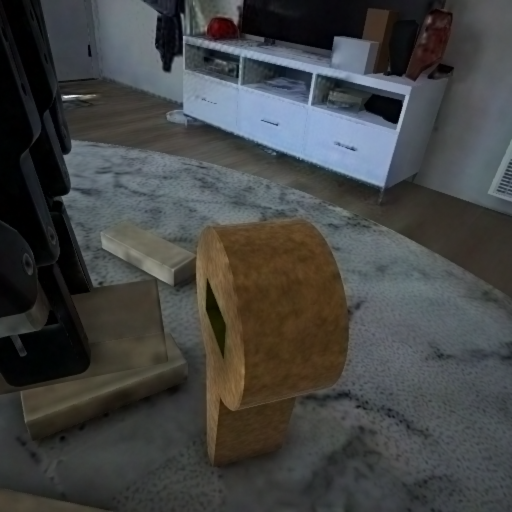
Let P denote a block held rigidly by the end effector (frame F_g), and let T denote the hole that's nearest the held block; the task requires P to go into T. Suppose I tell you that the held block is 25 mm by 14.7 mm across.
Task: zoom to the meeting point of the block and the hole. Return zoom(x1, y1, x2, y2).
zoom(70, 200, 260, 390)
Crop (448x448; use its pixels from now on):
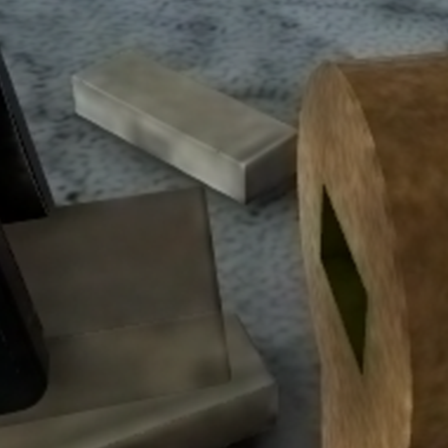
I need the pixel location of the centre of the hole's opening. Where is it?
(341,275)
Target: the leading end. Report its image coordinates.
(217,280)
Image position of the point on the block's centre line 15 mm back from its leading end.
(104,299)
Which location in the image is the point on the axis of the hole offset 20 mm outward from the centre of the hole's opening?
(201,297)
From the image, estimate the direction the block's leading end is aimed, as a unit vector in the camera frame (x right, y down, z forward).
[0.96, -0.14, 0.24]
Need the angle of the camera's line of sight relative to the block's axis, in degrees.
90
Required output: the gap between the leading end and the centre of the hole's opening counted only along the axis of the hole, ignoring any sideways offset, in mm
17.7
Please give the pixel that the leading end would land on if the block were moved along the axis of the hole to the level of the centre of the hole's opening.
(342,260)
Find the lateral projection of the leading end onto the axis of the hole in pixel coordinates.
(218,294)
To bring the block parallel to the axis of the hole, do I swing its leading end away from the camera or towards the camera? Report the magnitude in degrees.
5° away
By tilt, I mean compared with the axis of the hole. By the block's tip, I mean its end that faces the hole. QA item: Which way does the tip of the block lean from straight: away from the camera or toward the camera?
The tip leans 5° toward the camera.
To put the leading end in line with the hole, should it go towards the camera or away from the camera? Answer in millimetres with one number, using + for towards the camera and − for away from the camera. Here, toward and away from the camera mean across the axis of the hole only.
-1.9
